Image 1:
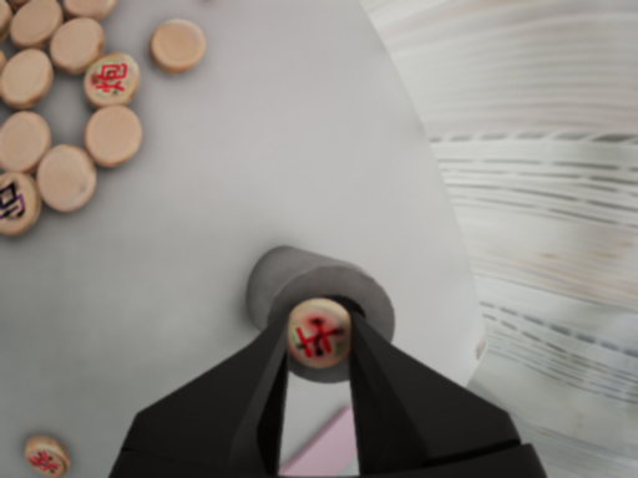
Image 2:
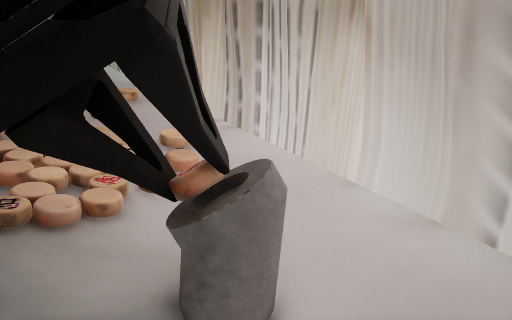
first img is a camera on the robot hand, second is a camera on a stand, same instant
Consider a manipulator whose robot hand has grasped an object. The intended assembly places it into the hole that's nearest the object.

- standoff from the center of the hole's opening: 4.0 mm
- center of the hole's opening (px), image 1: (331,329)
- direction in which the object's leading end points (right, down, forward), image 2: [0.50, 0.86, 0.12]
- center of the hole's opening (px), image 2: (218,191)
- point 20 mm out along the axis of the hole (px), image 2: (195,152)
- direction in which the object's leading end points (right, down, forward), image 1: [-0.01, 0.00, 1.00]
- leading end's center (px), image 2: (204,187)
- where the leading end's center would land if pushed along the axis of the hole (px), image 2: (208,194)
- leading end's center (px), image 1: (319,329)
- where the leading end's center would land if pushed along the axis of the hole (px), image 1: (318,325)

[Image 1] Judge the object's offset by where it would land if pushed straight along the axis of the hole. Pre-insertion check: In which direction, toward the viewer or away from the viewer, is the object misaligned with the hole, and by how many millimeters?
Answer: Toward the viewer, 2.7 mm

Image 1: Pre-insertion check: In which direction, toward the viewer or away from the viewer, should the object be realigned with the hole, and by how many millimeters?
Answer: Away from the viewer, 2.7 mm

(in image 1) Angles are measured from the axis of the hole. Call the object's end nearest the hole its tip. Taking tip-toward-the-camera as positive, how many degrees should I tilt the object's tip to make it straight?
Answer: 6 degrees

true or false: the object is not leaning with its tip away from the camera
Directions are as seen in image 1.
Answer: false
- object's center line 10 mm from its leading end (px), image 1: (319,337)

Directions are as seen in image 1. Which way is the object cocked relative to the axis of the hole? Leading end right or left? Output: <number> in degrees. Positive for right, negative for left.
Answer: 1
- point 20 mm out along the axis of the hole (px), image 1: (335,351)
